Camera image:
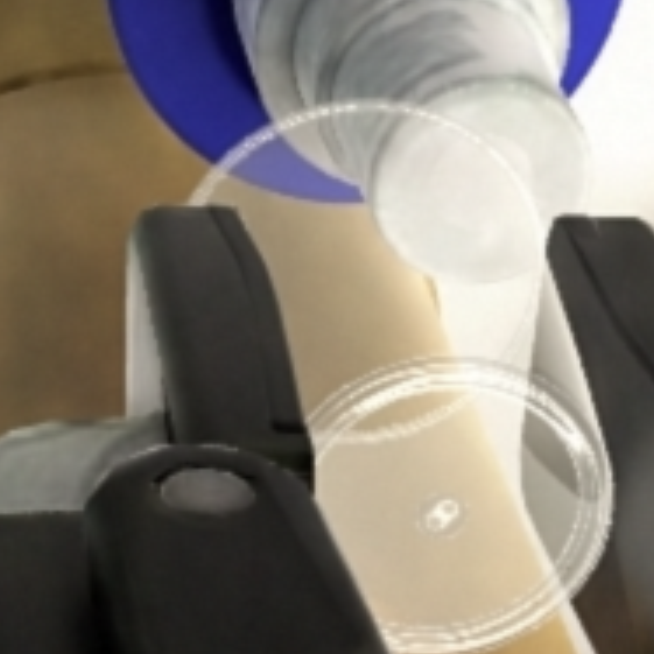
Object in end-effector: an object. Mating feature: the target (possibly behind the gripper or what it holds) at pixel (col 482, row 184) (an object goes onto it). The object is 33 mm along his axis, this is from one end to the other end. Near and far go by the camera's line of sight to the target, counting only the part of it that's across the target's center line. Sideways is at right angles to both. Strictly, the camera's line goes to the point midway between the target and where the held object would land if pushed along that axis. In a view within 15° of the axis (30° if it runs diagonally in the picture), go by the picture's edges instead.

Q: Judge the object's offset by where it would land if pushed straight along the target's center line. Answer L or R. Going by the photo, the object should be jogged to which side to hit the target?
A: R

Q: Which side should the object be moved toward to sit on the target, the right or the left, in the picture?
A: right

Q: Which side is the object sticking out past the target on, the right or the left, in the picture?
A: left
